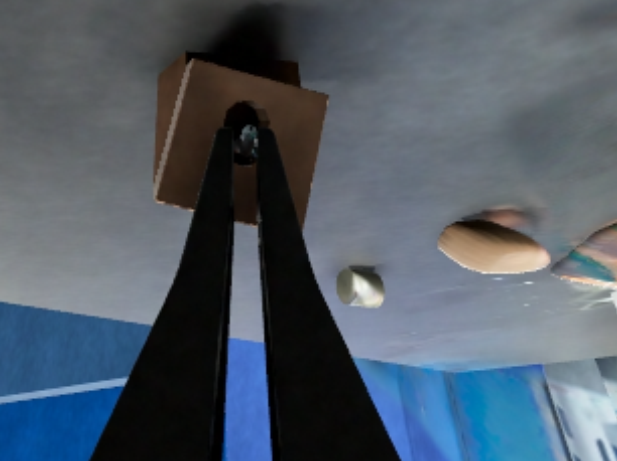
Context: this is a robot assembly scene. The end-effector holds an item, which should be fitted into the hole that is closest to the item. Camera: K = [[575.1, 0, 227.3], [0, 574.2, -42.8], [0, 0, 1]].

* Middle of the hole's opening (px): [246, 123]
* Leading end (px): [245, 152]
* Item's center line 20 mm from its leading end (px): [249, 135]
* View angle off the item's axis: 9°
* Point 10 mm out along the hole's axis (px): [254, 123]
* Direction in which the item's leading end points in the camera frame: [-0.02, 0.47, 0.88]
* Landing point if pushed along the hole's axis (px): [240, 150]
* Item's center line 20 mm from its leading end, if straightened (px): [262, 158]
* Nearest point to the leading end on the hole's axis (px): [251, 123]

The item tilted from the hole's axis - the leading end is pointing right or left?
Right

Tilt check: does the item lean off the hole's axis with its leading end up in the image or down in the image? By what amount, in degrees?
Down, 13°

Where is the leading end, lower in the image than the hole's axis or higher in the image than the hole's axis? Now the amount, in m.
Lower, 0.006 m

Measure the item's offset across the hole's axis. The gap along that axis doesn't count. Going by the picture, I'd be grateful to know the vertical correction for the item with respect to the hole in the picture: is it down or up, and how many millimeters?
Up, 6 mm
